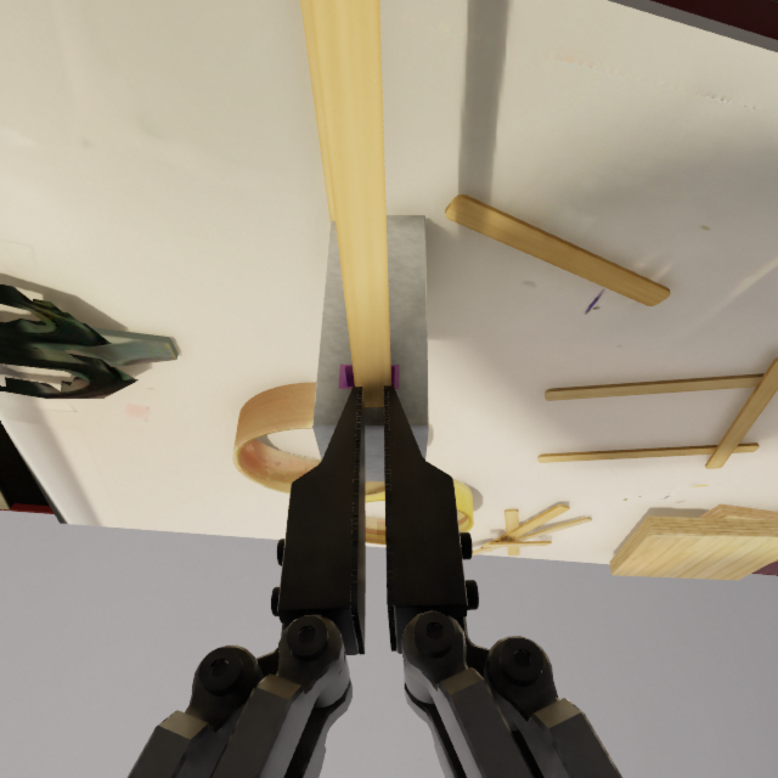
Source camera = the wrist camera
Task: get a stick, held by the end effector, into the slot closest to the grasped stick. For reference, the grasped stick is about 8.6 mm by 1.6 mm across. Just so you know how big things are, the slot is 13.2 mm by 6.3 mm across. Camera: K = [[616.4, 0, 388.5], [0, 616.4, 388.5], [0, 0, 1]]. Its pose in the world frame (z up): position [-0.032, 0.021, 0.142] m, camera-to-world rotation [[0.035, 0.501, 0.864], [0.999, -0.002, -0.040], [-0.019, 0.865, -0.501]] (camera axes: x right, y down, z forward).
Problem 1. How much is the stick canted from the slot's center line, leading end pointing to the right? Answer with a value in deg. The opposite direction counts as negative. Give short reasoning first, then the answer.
Leading end at (374, 404)
50 mm back along its center line: (363, 254)
If it were straight, that would be at (365, 269)
The difference has a component of 0.3 px to the left
At about 5.56 px/mm, that's 0.3 / 5.56 = 0.1 mm
Its back end leans asin(0.1 / 50) = 0° that way
So: 0
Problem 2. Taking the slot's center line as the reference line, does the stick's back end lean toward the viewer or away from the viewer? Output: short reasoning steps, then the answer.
Leading end at (374, 404)
50 mm back along its center line: (363, 254)
If it were straight, that would be at (365, 269)
The difference has a component of 16.3 px away from the viewer
At about 4.23 px/mm, that's 16.3 / 4.23 = 3.9 mm
Its back end leans asin(3.9 / 50) = 4° that way, so its leading end points toward the viewer
So: away
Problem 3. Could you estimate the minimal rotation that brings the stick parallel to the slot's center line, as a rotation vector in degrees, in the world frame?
[0, 4, 0]
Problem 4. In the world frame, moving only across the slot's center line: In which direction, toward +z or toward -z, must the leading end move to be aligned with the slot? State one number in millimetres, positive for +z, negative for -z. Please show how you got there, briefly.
Move to the right ≈ -0.9 mm, along [0.02, 1.00, -0.10]
Move away from the viewer ≈ 10.0 mm, along [0.00, -0.10, -1.00]
z: -0.9 × -0.1 + 10.0 × -1.0 = -9.9 mm
So: -9.9
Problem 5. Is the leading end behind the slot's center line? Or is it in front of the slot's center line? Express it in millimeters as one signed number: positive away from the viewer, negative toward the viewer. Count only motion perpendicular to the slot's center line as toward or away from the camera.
-10.0
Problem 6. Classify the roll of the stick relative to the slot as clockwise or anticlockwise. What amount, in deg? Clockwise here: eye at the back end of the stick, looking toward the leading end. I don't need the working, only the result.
anticlockwise, 2 degrees
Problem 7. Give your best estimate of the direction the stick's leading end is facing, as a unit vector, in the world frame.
[1.00, -0.01, 0.08]
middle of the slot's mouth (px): (369, 376)
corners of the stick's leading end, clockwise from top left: (358, 402), (390, 401), (390, 406), (358, 407)
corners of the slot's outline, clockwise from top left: (344, 366), (394, 366), (394, 387), (343, 386)
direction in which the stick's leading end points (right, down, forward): [0.02, 0.57, 0.82]
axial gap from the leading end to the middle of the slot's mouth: 2.9 mm
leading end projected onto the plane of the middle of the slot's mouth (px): (375, 409)
